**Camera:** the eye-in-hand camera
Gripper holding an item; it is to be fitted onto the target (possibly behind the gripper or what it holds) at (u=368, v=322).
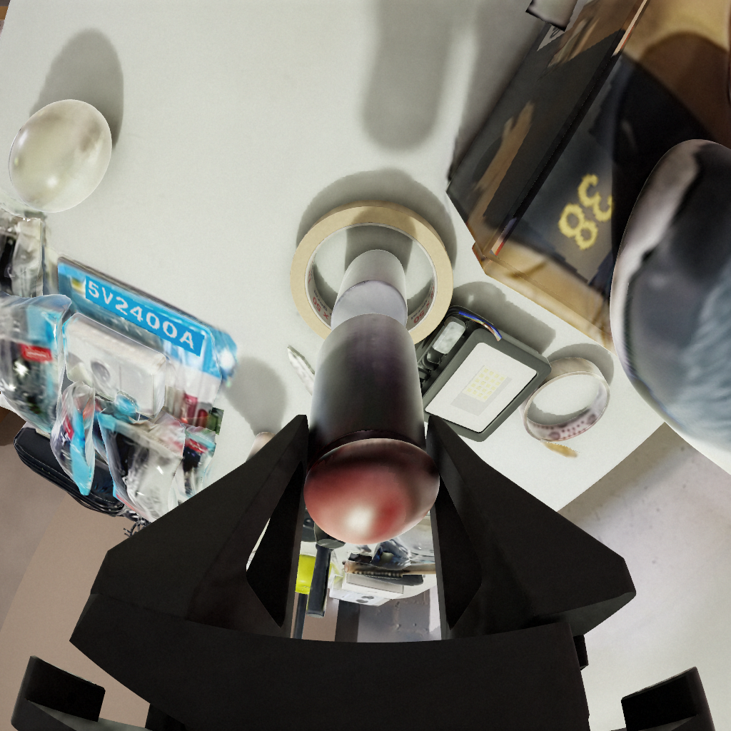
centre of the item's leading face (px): (365, 366)
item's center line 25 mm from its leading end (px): (365, 406)
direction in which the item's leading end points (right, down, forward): [0.00, -0.56, 0.83]
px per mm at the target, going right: 1.9
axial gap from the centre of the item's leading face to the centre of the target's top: 45.9 mm
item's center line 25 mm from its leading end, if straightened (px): (360, 408)
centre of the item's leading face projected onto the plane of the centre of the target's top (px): (371, 312)
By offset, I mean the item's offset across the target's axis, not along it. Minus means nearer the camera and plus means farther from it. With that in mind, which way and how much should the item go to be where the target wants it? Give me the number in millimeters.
+6.6 mm
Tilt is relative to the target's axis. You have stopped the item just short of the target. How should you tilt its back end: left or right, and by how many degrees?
Left, 4°
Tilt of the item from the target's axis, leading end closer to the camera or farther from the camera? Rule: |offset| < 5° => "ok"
ok
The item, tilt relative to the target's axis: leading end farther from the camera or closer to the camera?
farther
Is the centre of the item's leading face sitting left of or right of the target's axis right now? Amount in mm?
0.9 mm right
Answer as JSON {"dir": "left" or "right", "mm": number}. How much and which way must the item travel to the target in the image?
{"dir": "left", "mm": 0.9}
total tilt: 5°
